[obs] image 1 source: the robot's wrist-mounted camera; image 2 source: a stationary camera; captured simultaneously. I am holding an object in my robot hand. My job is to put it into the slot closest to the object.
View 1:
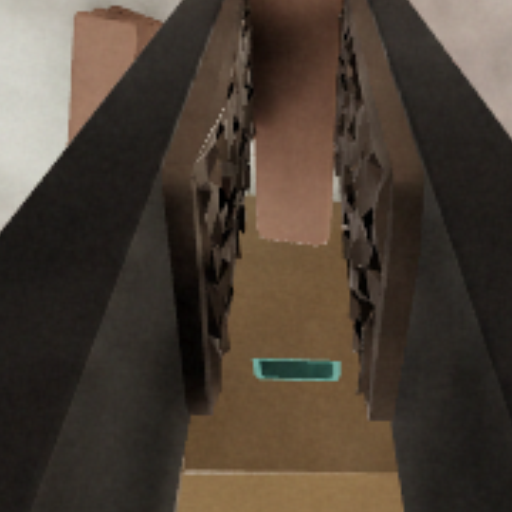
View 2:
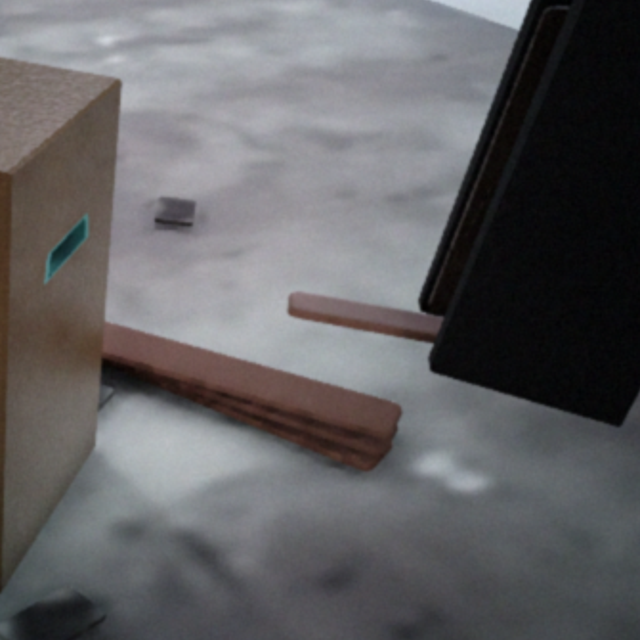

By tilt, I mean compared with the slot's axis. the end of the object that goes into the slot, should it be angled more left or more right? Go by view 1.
left
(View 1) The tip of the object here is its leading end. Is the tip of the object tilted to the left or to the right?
The tip is tilted to the right.
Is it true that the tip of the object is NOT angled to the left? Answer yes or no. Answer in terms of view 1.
yes
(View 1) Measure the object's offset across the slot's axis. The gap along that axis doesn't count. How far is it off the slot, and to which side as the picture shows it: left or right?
6.8 mm to the left
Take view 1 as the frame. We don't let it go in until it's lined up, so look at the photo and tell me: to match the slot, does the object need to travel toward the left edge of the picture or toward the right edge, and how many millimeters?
Toward the right edge, 6.8 mm
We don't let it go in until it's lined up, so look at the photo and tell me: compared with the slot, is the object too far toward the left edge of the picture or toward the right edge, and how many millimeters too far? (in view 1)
Toward the left edge, 6.8 mm
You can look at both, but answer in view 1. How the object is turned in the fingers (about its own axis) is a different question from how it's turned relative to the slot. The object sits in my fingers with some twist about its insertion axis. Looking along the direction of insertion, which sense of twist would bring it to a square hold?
Counterclockwise
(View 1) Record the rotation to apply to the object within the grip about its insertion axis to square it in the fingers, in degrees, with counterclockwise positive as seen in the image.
+8.3°
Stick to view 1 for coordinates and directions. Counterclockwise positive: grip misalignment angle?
-8.3°
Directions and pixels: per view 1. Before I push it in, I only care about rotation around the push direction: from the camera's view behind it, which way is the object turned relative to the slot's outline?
Clockwise
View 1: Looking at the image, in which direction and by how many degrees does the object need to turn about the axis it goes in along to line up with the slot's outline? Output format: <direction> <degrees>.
counterclockwise 12.7
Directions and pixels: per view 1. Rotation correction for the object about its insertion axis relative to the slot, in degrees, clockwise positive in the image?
-12.7
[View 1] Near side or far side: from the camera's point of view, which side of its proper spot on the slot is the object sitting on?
Far side
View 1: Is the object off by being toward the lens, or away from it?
Away from the lens, 2.3 mm.
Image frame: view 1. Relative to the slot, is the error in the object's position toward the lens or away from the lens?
Away from the lens
